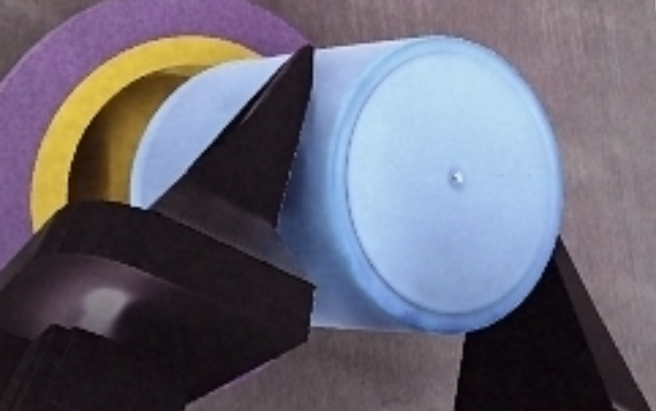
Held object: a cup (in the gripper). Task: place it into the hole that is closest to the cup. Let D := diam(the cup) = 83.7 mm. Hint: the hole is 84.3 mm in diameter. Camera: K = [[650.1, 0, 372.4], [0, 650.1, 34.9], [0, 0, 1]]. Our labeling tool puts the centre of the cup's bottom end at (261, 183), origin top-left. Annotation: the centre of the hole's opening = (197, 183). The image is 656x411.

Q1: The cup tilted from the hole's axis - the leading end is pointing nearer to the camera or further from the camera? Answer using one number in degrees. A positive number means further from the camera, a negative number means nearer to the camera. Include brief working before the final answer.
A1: Leading end at (261, 183)
50 mm back along its center line: (328, 181)
If it were straight, that would be at (337, 189)
The difference has a component of 9.4 px nearer to the camera
At about 3.24 px/mm, that's 9.4 / 3.24 = 2.9 mm
Its rear end leans asin(2.9 / 50) = 3° that way, so its leading end points further from the camera
Final answer: 3
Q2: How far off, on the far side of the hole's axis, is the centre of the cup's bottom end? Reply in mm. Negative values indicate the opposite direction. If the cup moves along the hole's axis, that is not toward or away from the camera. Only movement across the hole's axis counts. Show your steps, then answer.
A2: Leading end at (261, 183), hole at (197, 183)
Gap along the axis ≈ 24.5 mm
Pushed straight in, it lands at (234, 181)
Its miss has a component of 35.6 px further from the camera
Scale that way ≈ 2.69 px/mm
Offset = 35.6 / 2.69 = 13.2 mm
Final answer: 13.2
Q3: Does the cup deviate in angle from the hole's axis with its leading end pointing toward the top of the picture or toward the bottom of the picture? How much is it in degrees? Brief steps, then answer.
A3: Leading end at (261, 183)
50 mm back along its center line: (328, 181)
If it were straight, that would be at (337, 189)
The difference has a component of 7.3 px toward the top of the picture
At about 3.84 px/mm, that's 7.3 / 3.84 = 1.9 mm
Its rear end leans asin(1.9 / 50) = 2° that way, so its leading end points toward the bottom of the picture
Final answer: down, 2°
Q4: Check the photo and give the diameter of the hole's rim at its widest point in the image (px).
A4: 252 px
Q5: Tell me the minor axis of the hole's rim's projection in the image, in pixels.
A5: 231 px
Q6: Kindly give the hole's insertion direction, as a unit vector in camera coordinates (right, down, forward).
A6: [-0.55, 0.16, 0.82]
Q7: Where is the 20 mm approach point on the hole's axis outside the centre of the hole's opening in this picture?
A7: (218, 184)
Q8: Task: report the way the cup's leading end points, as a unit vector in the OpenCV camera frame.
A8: [-0.50, 0.20, 0.84]
